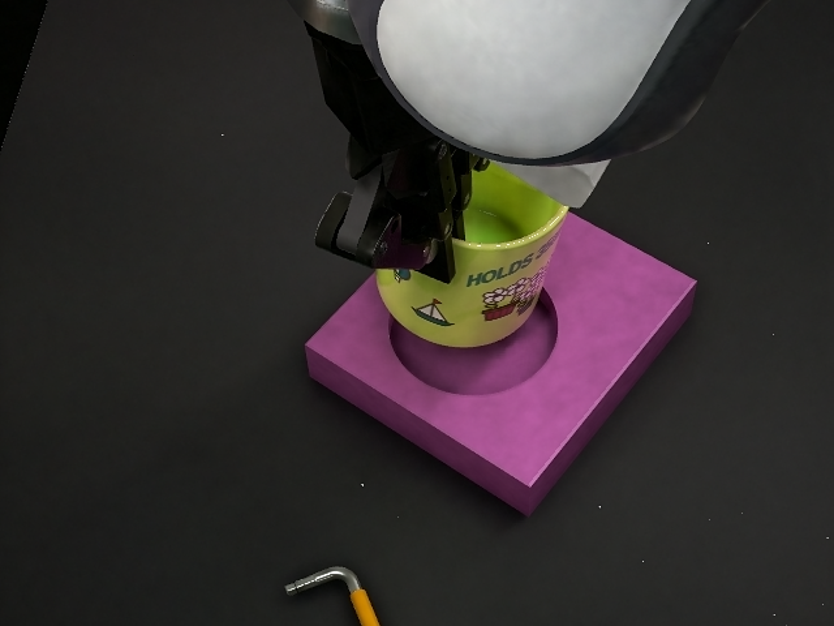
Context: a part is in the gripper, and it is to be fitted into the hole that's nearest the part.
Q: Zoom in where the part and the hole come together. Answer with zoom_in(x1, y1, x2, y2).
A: zoom_in(290, 40, 740, 490)
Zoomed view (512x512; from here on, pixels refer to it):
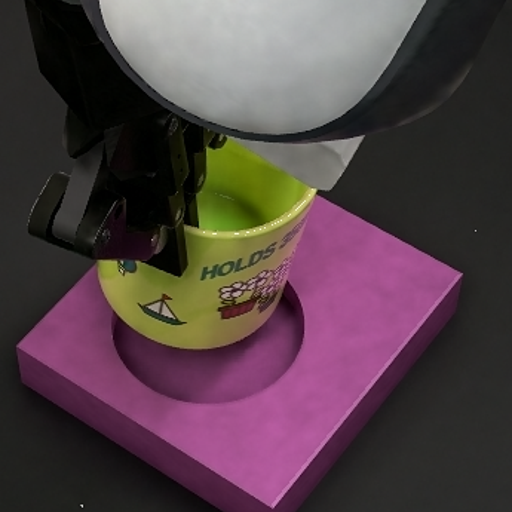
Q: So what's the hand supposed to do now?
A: Swing the part's rear end 7.1° left and 6.7° away from the camera, pivoting on its lower end. Move the part 7.4 mm right and 22.6 mm toward the camera. Then push it straight in.
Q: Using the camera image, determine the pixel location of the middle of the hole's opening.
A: (207,322)
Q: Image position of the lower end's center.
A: (190,267)
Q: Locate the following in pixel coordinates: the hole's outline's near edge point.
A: (209,404)
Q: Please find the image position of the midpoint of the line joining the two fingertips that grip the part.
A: (167,255)
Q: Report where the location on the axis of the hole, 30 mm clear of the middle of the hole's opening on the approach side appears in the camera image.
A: (207,281)
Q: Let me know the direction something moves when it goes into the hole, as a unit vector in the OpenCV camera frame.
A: [0.03, 0.59, 0.81]
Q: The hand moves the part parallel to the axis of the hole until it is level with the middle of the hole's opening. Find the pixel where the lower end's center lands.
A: (190,281)
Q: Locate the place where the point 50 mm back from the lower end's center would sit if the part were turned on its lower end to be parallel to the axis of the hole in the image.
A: (189,195)
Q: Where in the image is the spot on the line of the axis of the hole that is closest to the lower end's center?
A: (207,308)
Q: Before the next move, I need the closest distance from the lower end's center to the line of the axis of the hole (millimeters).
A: 23.8 mm
